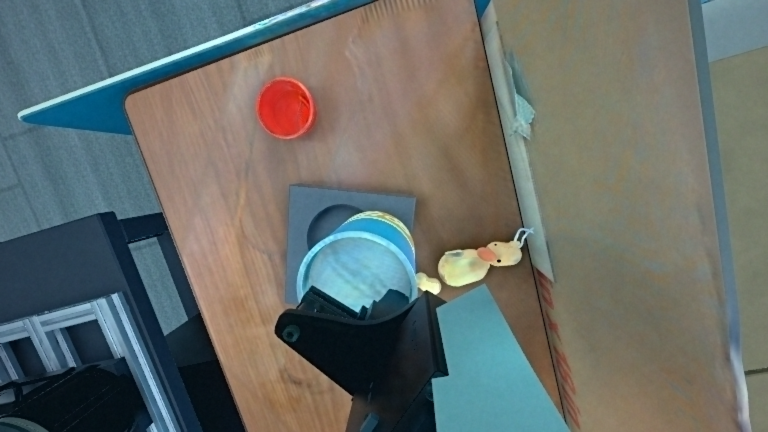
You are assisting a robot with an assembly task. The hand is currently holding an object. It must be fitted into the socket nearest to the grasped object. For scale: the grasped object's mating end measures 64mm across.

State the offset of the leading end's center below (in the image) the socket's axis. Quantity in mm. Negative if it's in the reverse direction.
2
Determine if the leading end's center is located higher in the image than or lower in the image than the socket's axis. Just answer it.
Lower
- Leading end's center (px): (373, 251)
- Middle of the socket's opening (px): (342, 241)
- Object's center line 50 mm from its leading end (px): (364, 273)
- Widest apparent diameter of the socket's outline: 75 px
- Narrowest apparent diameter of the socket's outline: 71 px
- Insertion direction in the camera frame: [0.09, -0.16, 0.98]
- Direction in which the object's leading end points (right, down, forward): [0.09, -0.16, 0.98]
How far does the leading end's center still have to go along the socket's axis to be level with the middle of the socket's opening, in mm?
Can't tell exactly at this size: probably 9 to 37 mm. A closer look would settle it.
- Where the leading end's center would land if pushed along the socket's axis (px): (377, 244)
